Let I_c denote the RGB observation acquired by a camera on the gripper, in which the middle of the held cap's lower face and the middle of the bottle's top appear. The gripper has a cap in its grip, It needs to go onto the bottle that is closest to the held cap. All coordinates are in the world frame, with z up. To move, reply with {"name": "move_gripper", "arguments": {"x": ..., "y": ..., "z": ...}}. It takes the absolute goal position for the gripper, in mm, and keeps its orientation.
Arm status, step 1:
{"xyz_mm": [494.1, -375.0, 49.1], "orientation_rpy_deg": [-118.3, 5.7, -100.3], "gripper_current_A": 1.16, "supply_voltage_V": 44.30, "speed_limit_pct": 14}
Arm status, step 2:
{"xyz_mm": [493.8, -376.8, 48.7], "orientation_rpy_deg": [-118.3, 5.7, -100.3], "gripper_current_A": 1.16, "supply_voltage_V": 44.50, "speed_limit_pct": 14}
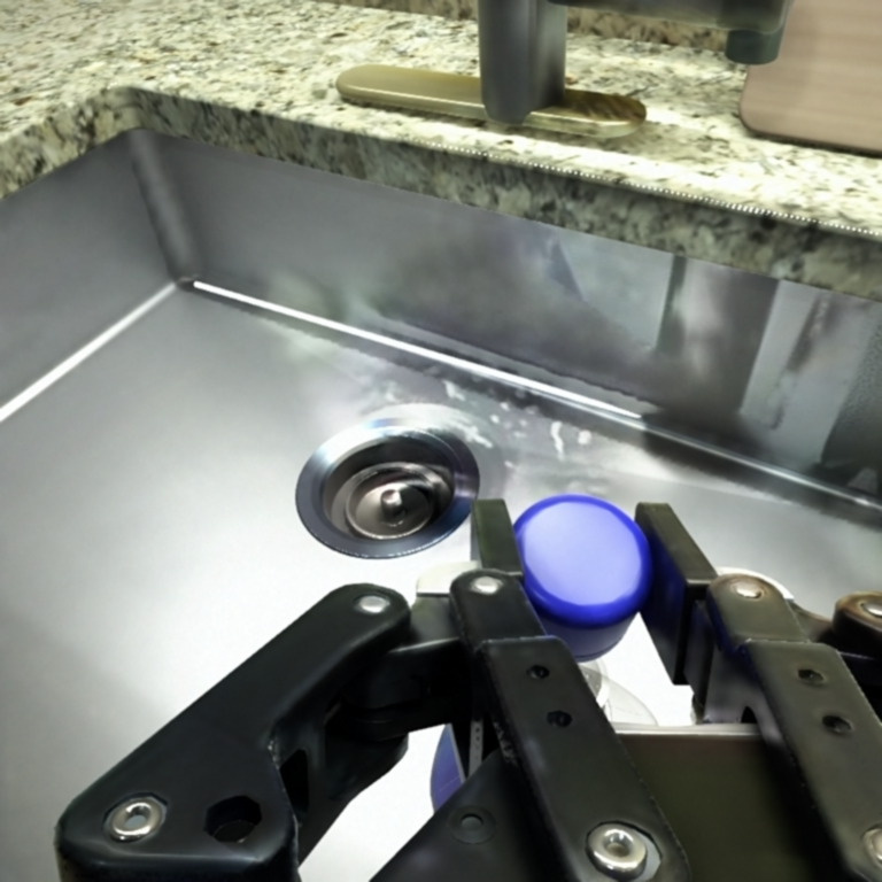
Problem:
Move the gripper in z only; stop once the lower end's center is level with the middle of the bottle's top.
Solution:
{"name": "move_gripper", "arguments": {"x": 493.8, "y": -376.8, "z": 17.0}}
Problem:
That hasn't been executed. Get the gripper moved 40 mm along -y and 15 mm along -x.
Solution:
{"name": "move_gripper", "arguments": {"x": 478.8, "y": -416.8, "z": 48.7}}
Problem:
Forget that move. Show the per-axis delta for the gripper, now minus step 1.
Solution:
[-0.3, -1.8, -0.4]
